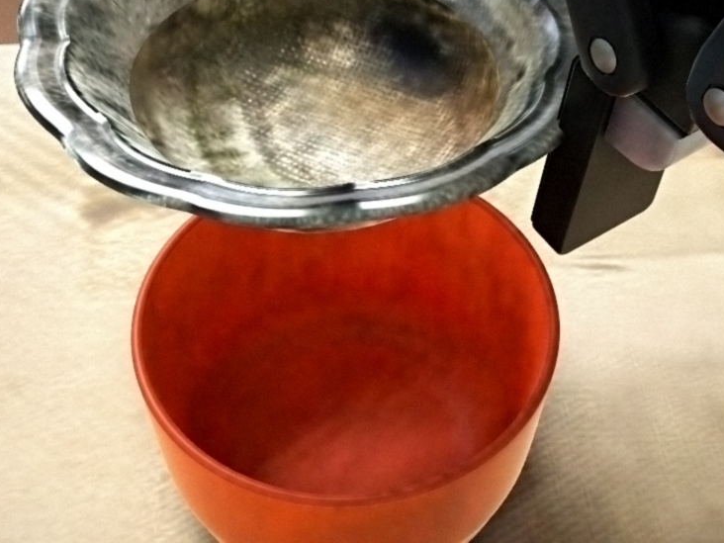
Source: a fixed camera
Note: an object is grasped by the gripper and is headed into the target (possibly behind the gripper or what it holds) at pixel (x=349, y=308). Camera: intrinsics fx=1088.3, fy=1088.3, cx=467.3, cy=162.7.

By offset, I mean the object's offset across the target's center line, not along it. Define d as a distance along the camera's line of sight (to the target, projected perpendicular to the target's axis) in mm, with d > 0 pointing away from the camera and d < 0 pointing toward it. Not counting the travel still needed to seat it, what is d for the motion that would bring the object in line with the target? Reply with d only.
-20.4

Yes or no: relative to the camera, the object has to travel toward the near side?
Yes

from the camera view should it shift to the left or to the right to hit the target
to the right
